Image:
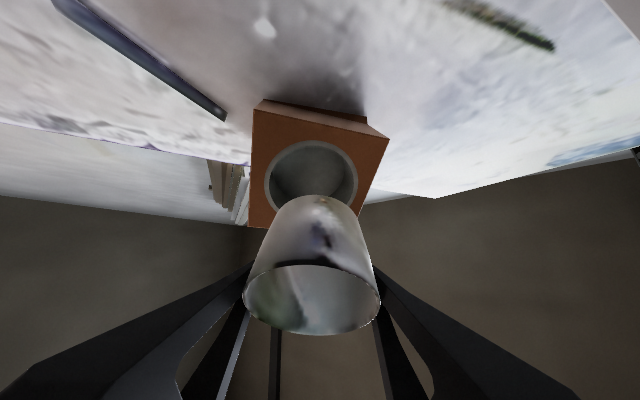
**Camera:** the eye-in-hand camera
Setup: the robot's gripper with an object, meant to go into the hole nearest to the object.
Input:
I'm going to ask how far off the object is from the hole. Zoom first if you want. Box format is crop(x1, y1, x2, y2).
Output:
crop(190, 100, 430, 340)
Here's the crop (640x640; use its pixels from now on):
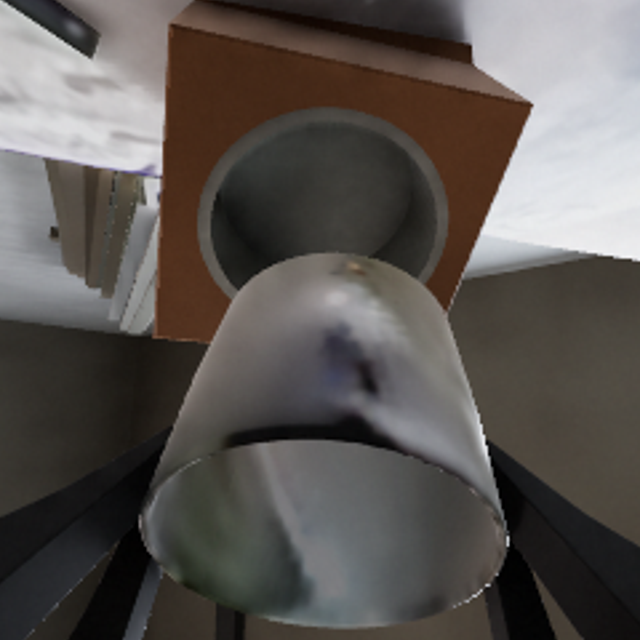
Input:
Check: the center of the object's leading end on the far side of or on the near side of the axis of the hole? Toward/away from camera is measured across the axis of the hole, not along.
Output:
Far side
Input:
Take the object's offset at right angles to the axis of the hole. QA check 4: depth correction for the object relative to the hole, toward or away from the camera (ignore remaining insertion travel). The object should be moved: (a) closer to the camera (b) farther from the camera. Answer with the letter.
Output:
a
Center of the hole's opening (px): (327, 234)
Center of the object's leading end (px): (338, 343)
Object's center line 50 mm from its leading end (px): (325, 537)
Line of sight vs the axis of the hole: 30 deg
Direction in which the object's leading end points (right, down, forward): [0.03, -0.58, 0.82]
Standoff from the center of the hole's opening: 33 mm
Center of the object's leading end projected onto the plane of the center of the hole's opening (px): (326, 273)
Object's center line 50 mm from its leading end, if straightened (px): (370, 529)
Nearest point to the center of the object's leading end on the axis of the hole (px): (340, 299)
